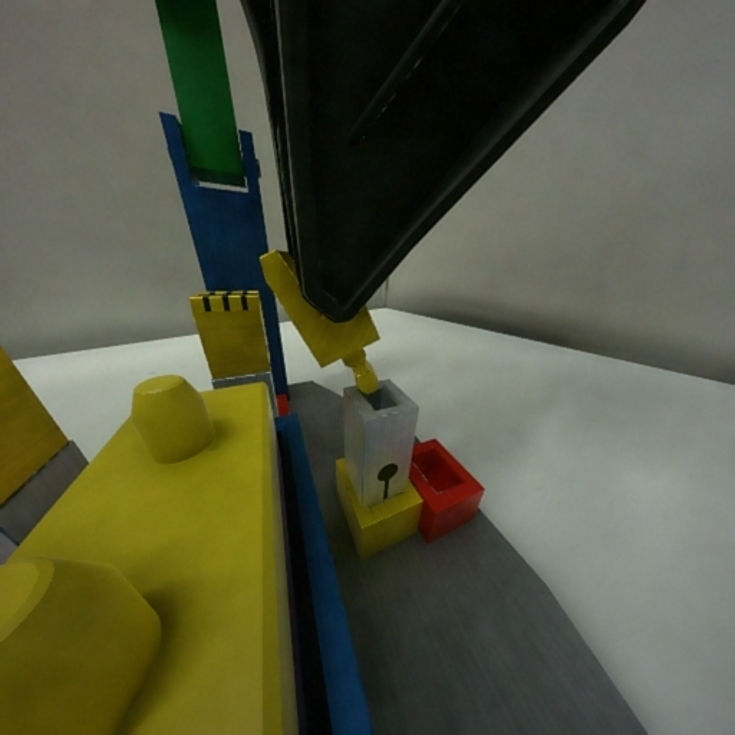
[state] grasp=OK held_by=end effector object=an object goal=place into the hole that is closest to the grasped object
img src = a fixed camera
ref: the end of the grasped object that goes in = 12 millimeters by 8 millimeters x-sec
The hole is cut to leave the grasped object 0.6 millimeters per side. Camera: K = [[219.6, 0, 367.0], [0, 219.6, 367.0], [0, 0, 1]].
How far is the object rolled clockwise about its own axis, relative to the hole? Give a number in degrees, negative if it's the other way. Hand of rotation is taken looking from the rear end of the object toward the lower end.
13
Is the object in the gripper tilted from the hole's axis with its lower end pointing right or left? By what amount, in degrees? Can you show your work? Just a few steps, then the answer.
Lower end at [369, 384]
20 mm back along its center line: [346, 340]
If it were straight, that would be at [371, 334]
The difference has a component of 24.0 px left
At about 2.89 px/mm, that's 24.0 / 2.89 = 8.3 mm
Its rear end leans asin(8.3 / 20) = 25° that way, so its lower end points right
Answer: 25 deg right
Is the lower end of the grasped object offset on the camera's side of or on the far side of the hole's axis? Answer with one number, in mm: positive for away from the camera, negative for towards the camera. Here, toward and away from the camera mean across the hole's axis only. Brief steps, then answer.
Lower end at [369, 384], hole at [379, 396]
Gap along the axis ≈ 2.4 mm
Pushed straight in, it lands at [369, 389]
Its miss has a component of 6.1 px away from the camera
Scale that way ≈ 1.39 px/mm
Offset = 6.1 / 1.39 = 4.4 mm
Answer: 4.4
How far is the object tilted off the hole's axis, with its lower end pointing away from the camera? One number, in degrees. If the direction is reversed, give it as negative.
8
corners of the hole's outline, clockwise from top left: [358, 389], [382, 384], [401, 403], [374, 410]
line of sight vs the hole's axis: 57 deg
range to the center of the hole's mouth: 8.3 cm
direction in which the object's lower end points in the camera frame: [0.39, 0.78, 0.48]
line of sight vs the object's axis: 57 deg
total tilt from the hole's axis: 26 deg
